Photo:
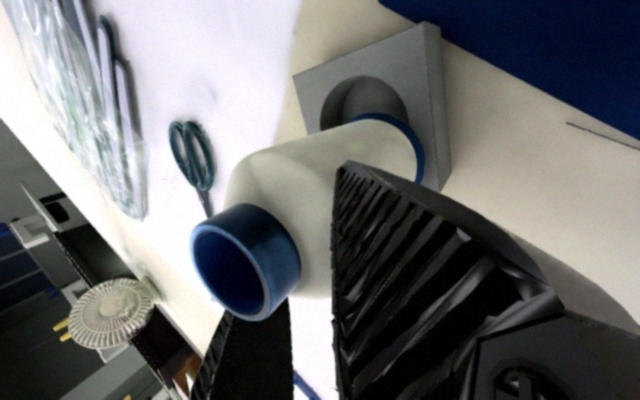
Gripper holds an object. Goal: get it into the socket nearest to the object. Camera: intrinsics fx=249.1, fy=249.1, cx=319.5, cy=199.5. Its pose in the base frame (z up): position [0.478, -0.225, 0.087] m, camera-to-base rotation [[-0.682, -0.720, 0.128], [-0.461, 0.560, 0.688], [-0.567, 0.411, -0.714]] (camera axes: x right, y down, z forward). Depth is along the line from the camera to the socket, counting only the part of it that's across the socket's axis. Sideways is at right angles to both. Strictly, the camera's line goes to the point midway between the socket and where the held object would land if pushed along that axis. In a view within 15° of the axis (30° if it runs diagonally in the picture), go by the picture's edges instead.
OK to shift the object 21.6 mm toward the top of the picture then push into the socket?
Not yet. Swing the object's back end 6° away from the viewer, pivoting on its leading end. Then make that move, and push it straight in.
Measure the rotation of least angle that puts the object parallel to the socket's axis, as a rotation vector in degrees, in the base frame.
[-6, 2, 0]
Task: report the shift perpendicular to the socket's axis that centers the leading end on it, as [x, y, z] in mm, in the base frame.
[20.5, -6.8, 0.0]
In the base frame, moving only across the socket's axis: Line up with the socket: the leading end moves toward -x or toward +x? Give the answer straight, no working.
+x
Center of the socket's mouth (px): (359, 129)
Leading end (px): (373, 163)
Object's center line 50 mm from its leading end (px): (336, 191)
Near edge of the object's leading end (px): (419, 138)
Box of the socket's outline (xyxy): [320, 75, 408, 175]
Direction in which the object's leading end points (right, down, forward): [0.49, -0.37, 0.79]
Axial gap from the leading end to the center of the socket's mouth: 5.0 mm
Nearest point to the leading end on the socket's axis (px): (356, 131)
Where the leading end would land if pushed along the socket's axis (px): (377, 160)
